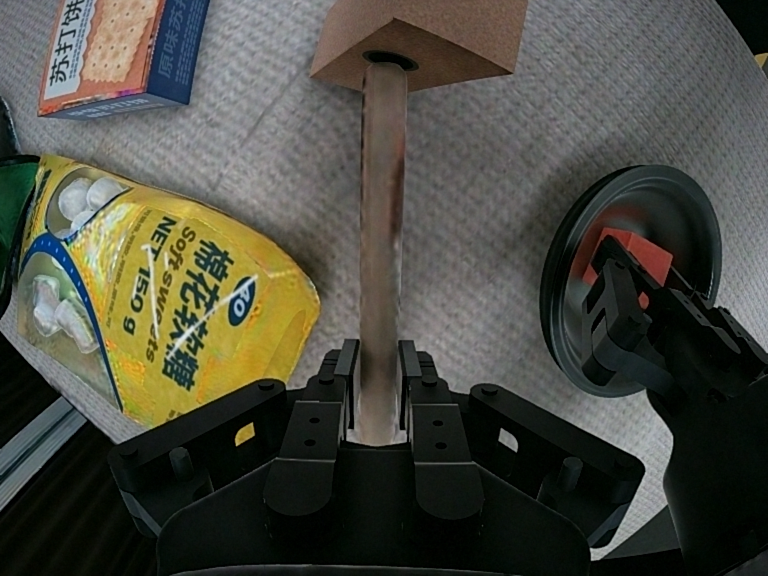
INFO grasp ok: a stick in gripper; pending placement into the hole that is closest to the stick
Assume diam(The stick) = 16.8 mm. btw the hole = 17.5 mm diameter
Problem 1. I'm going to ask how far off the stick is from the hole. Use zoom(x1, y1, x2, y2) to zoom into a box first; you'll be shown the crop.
zoom(260, 0, 510, 250)
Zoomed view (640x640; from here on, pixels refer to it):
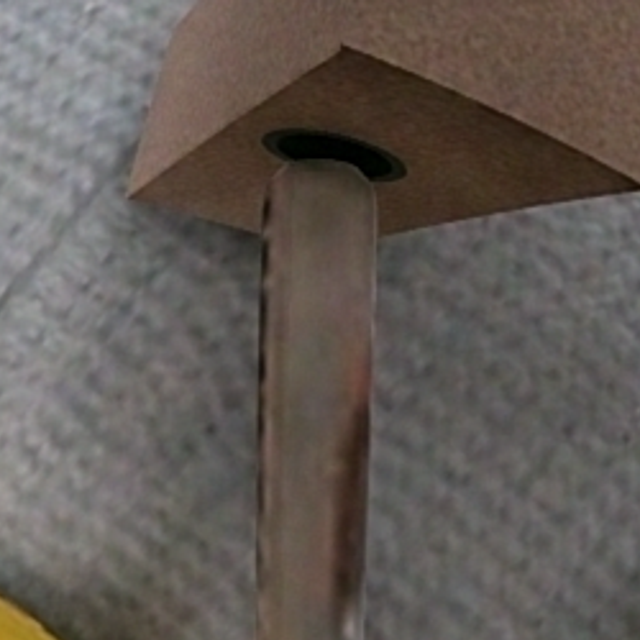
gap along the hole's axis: 2 mm
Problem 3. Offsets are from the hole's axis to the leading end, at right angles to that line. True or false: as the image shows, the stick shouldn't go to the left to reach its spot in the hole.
True
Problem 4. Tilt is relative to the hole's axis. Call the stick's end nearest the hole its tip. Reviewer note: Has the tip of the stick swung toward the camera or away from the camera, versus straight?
The tip has swung 1.9° away from the camera.
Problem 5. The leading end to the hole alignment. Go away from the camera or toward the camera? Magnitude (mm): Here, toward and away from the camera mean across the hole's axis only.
1 mm toward
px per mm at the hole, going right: 6.8
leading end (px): (320, 170)
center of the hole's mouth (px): (334, 156)
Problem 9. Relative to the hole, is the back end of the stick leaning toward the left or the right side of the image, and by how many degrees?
Toward the right side, 11.8 degrees
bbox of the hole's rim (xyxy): [275, 134, 392, 177]
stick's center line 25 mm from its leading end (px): (316, 330)
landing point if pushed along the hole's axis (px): (324, 156)
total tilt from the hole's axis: 11.9 degrees
